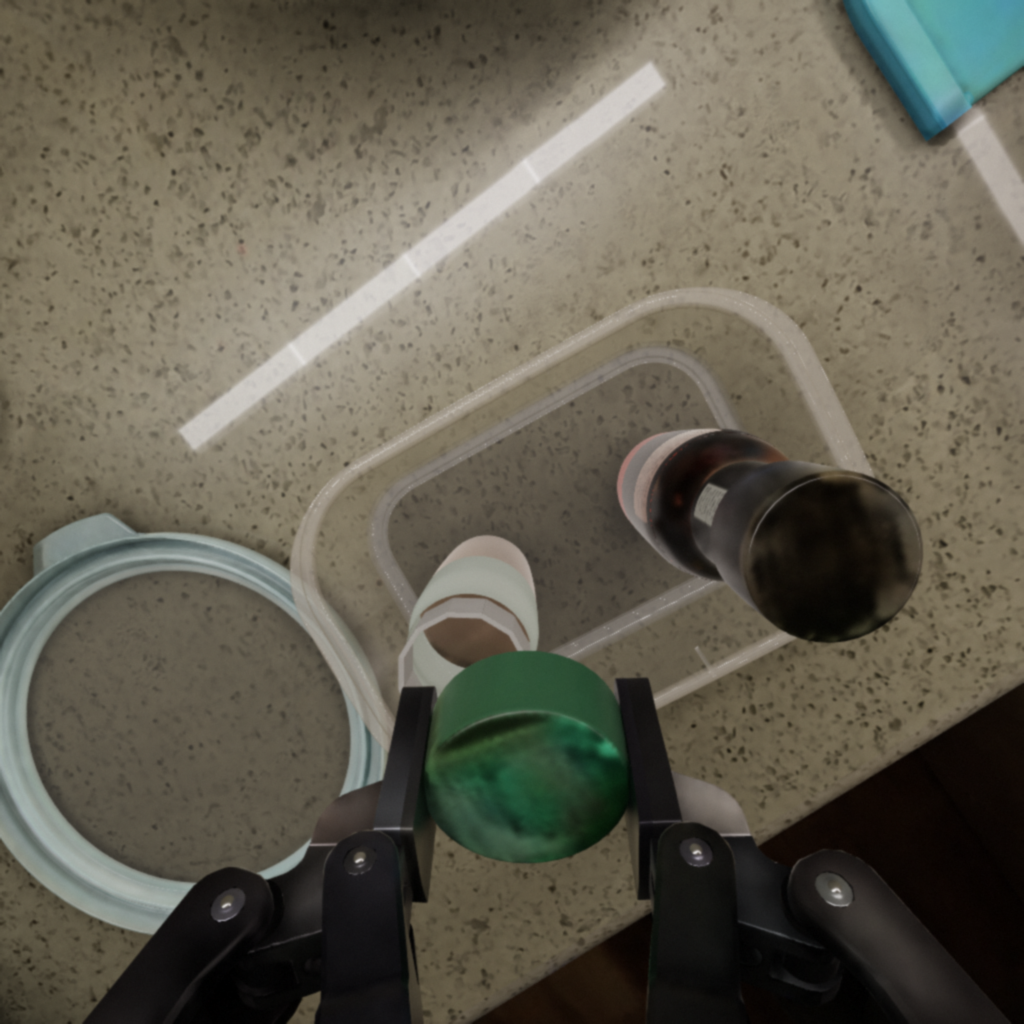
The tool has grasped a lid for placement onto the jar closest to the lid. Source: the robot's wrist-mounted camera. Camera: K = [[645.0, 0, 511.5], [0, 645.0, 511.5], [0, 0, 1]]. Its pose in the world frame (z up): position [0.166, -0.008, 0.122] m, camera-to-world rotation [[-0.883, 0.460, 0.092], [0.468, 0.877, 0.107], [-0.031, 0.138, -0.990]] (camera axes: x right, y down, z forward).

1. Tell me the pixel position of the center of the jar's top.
[463, 676]
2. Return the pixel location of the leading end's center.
[526, 727]
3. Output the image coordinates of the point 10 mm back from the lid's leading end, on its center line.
[526, 763]
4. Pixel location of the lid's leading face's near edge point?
[542, 650]
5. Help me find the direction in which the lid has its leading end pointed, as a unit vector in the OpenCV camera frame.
[0.02, -0.44, 0.90]
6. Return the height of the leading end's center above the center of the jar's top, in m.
0.033
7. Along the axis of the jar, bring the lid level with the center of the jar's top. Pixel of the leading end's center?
[527, 669]
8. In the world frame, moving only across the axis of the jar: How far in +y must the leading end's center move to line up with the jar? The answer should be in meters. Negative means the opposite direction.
-0.006
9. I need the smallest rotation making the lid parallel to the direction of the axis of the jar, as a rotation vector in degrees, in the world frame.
[16, -8, 0]
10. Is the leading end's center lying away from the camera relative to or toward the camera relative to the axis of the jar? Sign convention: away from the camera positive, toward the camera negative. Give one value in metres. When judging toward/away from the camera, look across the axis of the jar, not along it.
-0.004
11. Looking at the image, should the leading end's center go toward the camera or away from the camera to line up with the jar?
Away
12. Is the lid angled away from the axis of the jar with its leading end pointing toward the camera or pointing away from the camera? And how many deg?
18° toward
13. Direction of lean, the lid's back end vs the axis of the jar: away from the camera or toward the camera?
Away
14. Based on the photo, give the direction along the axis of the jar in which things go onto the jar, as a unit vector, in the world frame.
[0.00, 0.00, -1.00]
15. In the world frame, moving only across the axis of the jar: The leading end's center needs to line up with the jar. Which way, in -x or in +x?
+x
